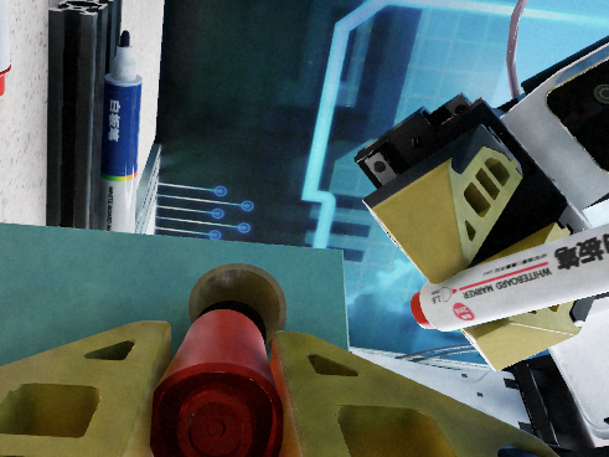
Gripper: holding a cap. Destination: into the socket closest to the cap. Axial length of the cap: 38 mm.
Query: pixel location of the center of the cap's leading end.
(224, 351)
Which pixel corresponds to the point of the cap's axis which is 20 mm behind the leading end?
(220, 386)
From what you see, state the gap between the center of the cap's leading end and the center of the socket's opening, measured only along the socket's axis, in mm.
5.1
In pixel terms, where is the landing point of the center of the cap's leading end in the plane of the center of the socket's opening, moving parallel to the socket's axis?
(222, 357)
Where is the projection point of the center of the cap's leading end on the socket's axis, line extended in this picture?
(240, 303)
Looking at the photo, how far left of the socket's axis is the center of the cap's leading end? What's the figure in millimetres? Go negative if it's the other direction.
3.3
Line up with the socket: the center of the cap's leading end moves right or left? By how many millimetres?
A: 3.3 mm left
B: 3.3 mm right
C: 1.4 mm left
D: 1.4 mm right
B
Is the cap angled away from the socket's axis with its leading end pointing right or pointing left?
right
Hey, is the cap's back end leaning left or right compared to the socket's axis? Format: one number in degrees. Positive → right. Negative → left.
-5.3
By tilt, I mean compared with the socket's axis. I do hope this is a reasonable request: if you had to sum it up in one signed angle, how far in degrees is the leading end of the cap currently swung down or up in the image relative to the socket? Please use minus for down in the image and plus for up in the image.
+26.1°
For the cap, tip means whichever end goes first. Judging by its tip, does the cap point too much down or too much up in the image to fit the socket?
up
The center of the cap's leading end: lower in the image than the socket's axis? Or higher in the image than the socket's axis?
lower
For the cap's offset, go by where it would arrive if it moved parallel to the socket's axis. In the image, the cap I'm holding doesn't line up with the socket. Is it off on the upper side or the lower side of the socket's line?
lower
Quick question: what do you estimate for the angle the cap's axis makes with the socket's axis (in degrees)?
26.7
